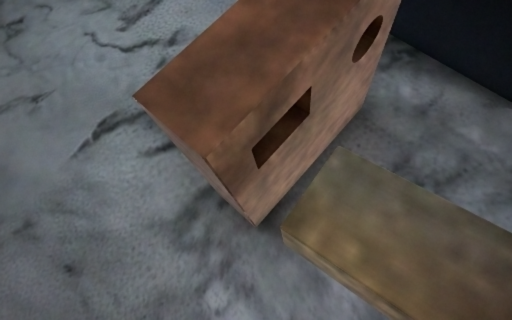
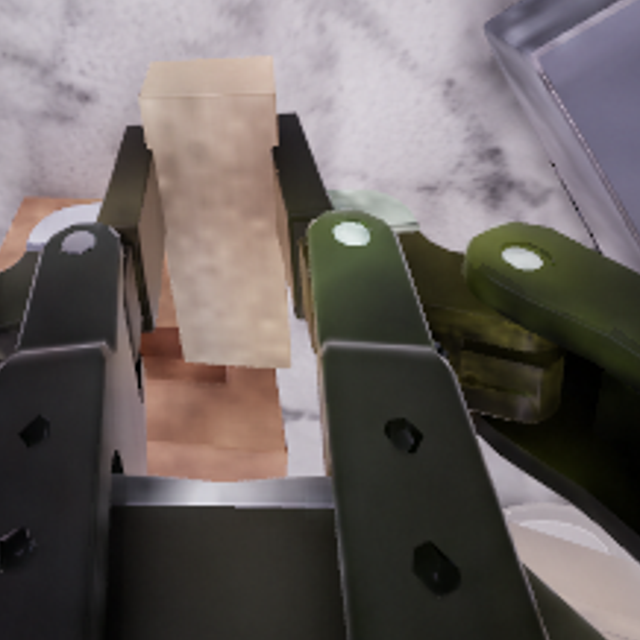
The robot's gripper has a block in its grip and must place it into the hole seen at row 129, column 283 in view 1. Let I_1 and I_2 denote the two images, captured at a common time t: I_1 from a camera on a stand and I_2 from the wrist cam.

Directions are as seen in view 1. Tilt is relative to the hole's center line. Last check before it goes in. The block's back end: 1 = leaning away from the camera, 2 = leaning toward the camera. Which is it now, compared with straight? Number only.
2
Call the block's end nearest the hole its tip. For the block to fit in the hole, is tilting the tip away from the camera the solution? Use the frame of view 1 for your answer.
No
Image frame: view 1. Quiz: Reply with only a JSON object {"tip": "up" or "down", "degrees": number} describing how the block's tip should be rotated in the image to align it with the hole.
{"tip": "up", "degrees": 8}
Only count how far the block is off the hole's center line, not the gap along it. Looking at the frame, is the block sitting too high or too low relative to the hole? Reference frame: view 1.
Too low
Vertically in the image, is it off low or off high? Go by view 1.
Low
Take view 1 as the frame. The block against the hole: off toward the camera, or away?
toward the camera
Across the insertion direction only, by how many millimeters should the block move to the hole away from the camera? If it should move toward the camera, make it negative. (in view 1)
+19 mm
